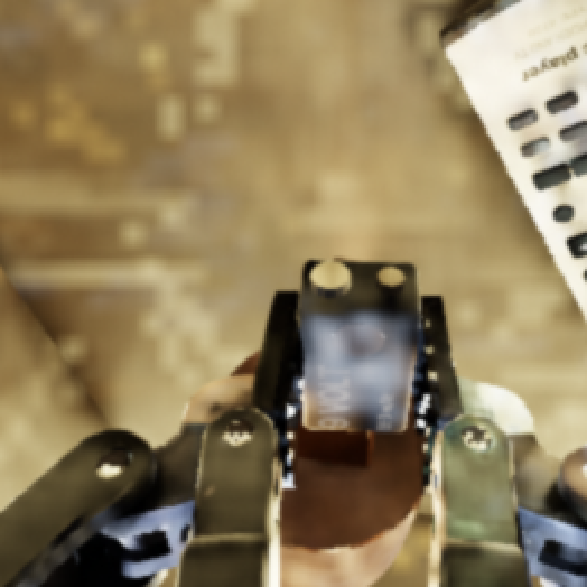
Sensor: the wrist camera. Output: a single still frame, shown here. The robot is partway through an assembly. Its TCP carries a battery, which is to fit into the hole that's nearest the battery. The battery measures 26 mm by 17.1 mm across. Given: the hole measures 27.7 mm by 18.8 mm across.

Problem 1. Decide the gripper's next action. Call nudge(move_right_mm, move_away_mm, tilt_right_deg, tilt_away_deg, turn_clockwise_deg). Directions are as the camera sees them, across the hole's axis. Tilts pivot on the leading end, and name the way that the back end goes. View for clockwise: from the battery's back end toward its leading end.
nudge(-7.3, -3.2, 5, -2, 5)

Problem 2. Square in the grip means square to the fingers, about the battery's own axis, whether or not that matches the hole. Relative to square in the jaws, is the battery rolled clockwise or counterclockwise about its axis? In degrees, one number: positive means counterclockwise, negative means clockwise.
0

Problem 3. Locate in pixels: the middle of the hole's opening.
x=323, y=426

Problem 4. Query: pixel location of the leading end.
x=355, y=403

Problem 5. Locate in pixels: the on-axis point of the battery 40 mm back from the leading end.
x=359, y=300

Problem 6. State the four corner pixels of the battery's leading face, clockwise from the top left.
x=308, y=375, x=403, y=378, x=405, y=435, x=303, y=431

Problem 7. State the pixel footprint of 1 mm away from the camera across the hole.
3.5

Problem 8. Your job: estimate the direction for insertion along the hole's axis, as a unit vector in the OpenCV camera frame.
[-0.11, 0.75, 0.65]

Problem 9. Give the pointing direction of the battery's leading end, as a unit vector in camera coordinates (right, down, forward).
[-0.03, 0.78, 0.63]

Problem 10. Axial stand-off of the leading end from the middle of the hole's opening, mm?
8 mm

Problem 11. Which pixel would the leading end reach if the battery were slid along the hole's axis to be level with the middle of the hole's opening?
x=352, y=420

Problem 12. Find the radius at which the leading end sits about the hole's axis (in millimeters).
8 mm
